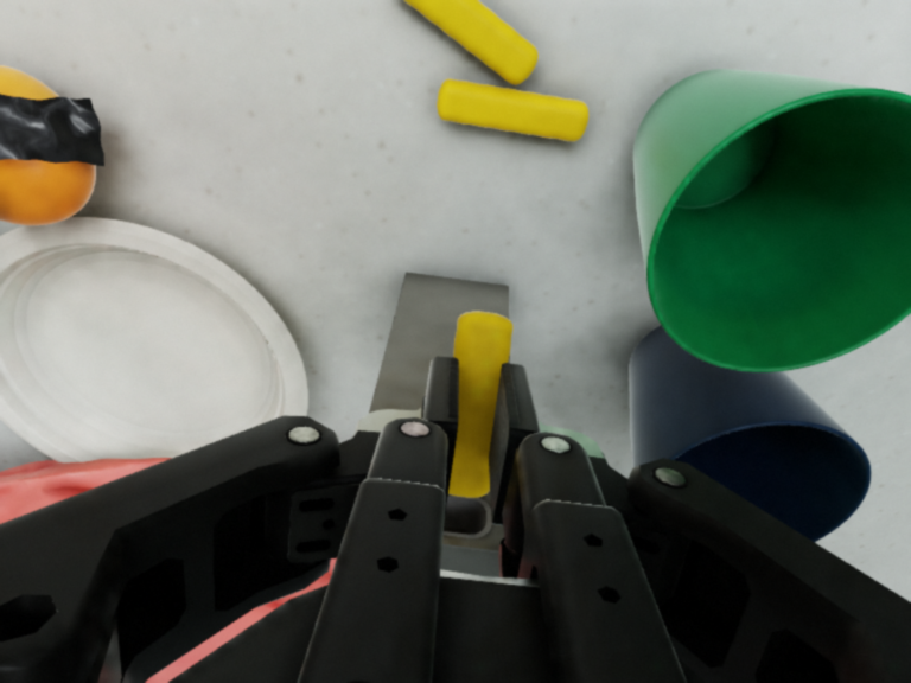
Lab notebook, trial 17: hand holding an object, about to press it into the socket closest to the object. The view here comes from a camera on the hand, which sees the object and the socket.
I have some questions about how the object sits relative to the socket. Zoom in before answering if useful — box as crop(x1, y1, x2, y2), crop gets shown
crop(230, 280, 600, 650)
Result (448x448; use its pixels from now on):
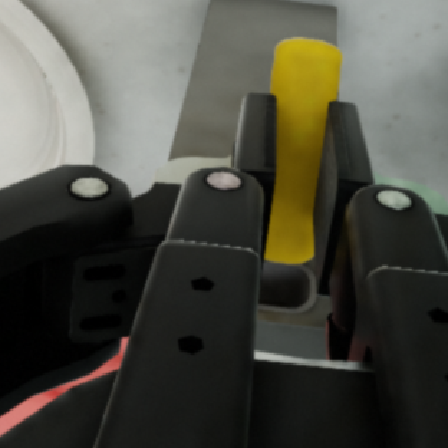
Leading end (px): x=280, y=260
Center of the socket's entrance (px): x=275, y=284
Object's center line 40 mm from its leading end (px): x=307, y=67
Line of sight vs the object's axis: 72.0 degrees
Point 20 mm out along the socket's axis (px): x=286, y=223
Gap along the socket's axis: 13.0 mm
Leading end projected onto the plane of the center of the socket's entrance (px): x=273, y=298
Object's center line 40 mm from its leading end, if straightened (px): x=308, y=111
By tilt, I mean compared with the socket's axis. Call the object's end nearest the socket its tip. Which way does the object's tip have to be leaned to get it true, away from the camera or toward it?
Away
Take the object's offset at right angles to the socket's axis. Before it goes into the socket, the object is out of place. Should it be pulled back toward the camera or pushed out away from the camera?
Pushed out
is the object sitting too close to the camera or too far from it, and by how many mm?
too close to the camera, 3.8 mm
